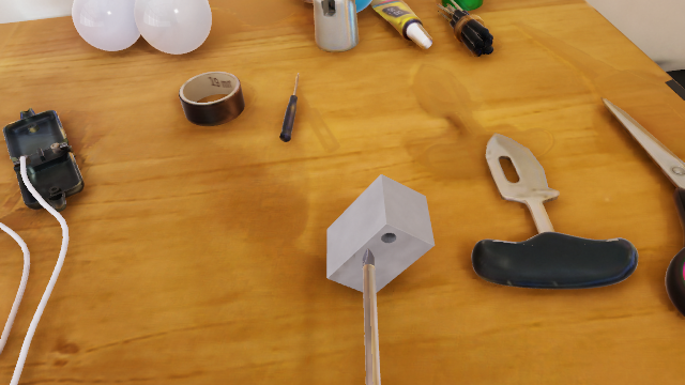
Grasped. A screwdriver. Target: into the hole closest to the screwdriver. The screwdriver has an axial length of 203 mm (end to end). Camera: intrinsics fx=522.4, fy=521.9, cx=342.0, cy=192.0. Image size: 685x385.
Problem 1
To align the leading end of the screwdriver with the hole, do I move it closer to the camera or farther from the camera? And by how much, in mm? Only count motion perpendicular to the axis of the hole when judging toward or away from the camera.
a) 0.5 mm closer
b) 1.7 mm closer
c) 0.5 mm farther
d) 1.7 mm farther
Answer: d
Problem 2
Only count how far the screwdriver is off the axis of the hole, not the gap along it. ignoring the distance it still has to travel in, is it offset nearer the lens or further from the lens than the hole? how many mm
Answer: nearer the lens, 1.7 mm
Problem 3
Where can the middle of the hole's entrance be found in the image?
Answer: (388, 238)
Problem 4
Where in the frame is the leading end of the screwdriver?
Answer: (368, 248)
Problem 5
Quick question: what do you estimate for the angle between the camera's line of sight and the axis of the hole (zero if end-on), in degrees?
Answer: 50
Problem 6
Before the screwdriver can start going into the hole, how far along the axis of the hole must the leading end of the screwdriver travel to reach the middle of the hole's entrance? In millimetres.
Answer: 6.3 mm
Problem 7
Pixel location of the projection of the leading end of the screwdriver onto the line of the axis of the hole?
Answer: (390, 249)
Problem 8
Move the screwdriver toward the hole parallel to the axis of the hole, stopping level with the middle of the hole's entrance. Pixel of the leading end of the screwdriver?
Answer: (367, 237)
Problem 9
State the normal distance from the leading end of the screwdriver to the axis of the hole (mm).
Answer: 9.2
